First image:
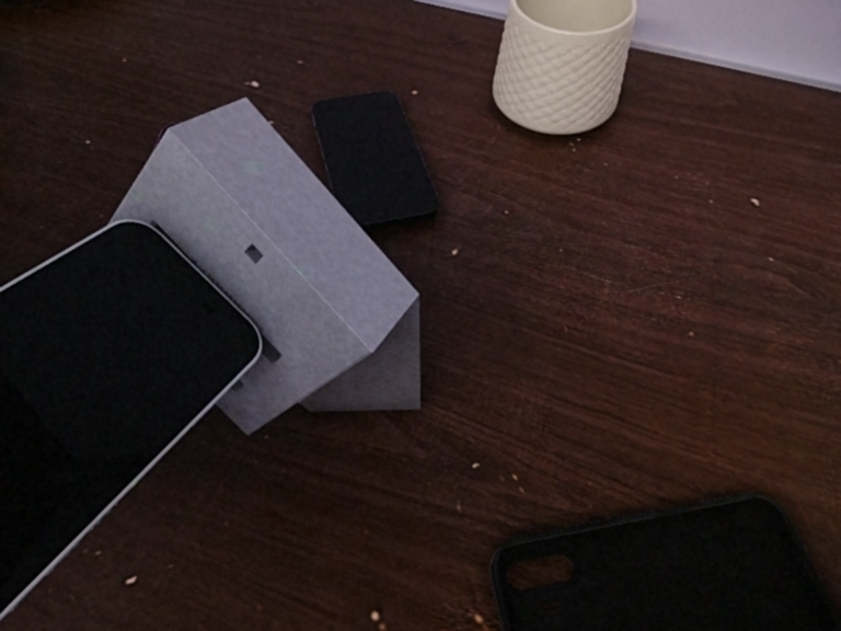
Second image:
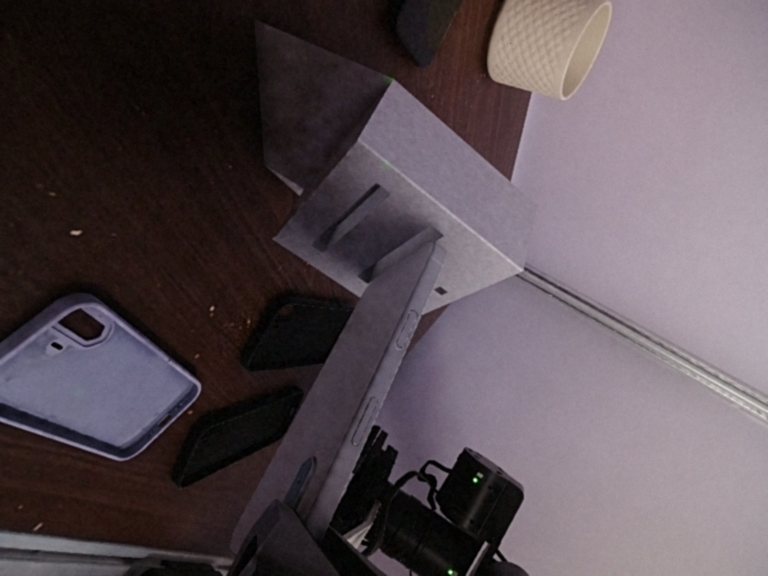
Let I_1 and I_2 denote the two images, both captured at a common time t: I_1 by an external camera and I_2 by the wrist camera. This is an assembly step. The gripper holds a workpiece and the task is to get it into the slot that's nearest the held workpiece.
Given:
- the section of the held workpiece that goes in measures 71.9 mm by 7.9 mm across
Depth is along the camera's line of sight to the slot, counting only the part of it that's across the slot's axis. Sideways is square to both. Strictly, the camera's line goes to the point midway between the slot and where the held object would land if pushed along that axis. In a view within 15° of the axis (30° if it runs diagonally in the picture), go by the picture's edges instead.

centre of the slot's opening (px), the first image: x=214, y=294
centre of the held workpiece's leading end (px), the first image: x=204, y=281
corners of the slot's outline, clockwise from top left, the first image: x=152, y=219, x=283, y=356, x=272, y=364, x=144, y=230
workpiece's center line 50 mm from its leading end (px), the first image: x=103, y=359
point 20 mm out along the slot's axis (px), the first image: x=180, y=320
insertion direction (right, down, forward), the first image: [0.39, -0.51, 0.77]
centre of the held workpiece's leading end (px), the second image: x=406, y=263
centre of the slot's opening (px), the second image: x=395, y=258
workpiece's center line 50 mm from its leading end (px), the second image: x=367, y=342
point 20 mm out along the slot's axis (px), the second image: x=382, y=287
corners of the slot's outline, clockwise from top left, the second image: x=356, y=276, x=431, y=225, x=444, y=235, x=367, y=283
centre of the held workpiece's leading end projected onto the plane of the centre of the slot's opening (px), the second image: x=408, y=259
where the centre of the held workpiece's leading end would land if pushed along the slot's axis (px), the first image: x=209, y=277
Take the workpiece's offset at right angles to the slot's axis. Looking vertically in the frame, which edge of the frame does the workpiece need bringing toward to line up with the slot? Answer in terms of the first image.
The bottom edge
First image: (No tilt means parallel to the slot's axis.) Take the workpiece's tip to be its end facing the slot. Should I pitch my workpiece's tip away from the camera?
Yes.
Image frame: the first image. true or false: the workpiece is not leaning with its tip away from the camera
true
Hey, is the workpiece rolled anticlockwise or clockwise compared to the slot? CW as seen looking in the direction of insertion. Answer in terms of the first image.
anticlockwise
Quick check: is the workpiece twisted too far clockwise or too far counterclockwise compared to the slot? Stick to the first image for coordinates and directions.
counterclockwise
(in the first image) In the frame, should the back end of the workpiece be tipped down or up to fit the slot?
up
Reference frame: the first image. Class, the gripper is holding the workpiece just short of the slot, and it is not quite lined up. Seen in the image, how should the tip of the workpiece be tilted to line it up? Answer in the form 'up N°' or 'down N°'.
down 2°
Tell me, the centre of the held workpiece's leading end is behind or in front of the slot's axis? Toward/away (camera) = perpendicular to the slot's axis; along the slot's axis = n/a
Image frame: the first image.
in front
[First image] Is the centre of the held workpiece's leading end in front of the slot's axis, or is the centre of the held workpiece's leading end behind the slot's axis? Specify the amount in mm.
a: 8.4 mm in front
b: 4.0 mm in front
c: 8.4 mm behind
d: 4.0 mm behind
b
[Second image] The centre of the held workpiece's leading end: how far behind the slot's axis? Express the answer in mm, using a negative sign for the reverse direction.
-3.6
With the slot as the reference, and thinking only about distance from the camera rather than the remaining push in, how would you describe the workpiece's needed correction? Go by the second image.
Further from the camera
